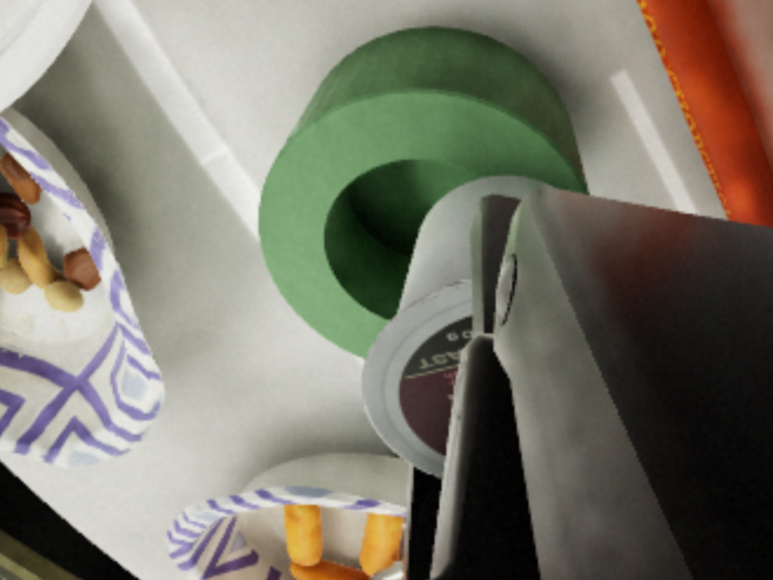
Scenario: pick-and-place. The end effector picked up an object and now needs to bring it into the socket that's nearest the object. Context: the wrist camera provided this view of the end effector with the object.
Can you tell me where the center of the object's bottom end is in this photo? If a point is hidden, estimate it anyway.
(503, 247)
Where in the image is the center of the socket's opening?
(424, 250)
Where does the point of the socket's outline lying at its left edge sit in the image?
(323, 241)
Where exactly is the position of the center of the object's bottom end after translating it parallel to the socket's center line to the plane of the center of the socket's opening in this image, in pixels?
(503, 245)
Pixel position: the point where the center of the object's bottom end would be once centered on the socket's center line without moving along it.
(424, 252)
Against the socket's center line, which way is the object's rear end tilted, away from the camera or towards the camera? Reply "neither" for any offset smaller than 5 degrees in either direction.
neither
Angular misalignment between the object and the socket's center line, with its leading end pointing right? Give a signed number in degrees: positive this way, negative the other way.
-2.2
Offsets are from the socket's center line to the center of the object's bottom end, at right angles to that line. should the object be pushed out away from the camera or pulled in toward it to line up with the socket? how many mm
pushed out away from the camera, 2.3 mm
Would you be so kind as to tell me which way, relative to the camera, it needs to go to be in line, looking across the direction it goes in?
Away from the camera
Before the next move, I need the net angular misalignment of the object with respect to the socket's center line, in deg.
2.2 degrees
